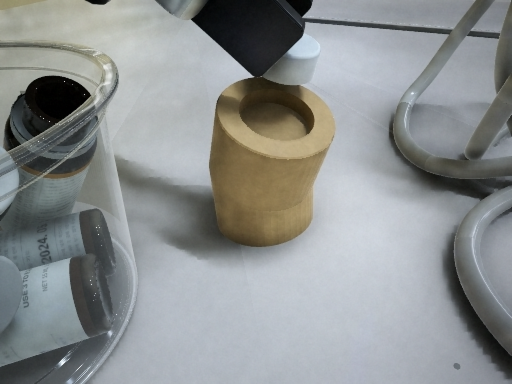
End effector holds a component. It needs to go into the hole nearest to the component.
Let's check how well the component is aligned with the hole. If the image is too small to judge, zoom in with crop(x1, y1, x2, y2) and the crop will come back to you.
crop(200, 20, 360, 180)
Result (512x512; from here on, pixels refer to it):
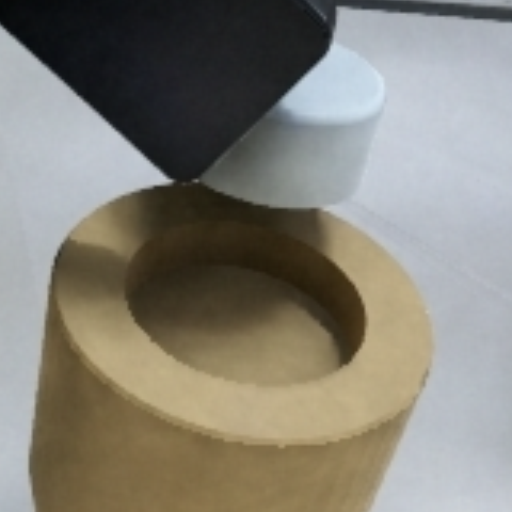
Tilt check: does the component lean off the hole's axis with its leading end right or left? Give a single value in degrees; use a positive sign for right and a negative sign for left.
1
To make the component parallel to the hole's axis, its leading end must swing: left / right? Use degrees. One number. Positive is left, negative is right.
1
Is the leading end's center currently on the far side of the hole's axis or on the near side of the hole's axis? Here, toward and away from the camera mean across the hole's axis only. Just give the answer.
Far side
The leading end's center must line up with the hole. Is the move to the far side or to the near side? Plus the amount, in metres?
0.014 m to the near side
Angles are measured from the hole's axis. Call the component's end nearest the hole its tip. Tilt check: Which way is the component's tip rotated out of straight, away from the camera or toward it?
The tip is rotated 6° toward the camera.
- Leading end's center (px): [265, 155]
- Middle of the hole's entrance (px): [246, 299]
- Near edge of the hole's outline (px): [225, 380]
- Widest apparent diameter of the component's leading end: 203 px
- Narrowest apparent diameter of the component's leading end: 94 px
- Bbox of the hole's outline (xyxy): [124, 221, 366, 386]
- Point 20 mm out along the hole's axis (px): [290, 134]
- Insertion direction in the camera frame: [-0.17, 0.62, 0.76]
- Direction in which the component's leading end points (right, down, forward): [-0.17, 0.71, 0.69]
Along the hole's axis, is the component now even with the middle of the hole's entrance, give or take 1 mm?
No
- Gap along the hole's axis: 0.008 m
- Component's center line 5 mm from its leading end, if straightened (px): [275, 114]
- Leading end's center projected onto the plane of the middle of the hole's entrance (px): [249, 217]
